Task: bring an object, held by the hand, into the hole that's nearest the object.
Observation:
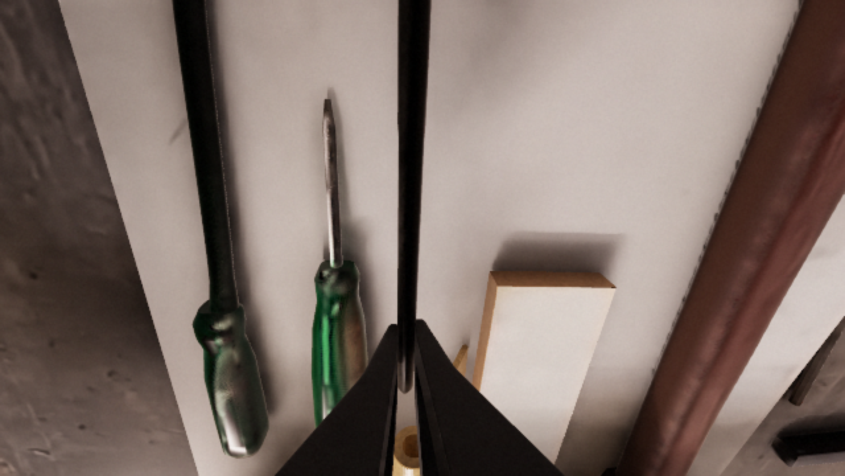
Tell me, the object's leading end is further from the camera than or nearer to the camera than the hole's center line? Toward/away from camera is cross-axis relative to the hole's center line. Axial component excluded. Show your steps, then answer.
Leading end at (405, 392), hole at (414, 445)
Gap along the axis ≈ 21.9 mm
Pushed straight in, it lands at (404, 429)
Its miss has a component of 15.9 px further from the camera
Scale that way ≈ 2.34 px/mm
Offset = 15.9 / 2.34 = 6.8 mm
So: further
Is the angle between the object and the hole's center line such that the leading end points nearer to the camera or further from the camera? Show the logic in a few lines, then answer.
If it were straight, the object would be seen about 41° from end-on
It's seen about 35° from end-on
Its rear end leans 41 - 35 = 6° nearer to the camera, so its leading end points further from the camera
So: further
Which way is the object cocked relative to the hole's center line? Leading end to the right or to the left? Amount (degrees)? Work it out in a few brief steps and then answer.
Leading end at (405, 392)
50 mm back along its center line: (407, 294)
If it were straight, that would be at (407, 284)
The difference has a component of 0.8 px to the right
At about 3.01 px/mm, that's 0.8 / 3.01 = 0.3 mm
Its rear end leans asin(0.3 / 50) = 0° that way
So: 0°
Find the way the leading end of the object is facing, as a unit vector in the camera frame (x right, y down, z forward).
[-0.04, 0.87, 0.48]
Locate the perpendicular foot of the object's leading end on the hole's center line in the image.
(415, 407)
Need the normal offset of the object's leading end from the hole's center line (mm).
8.0 mm
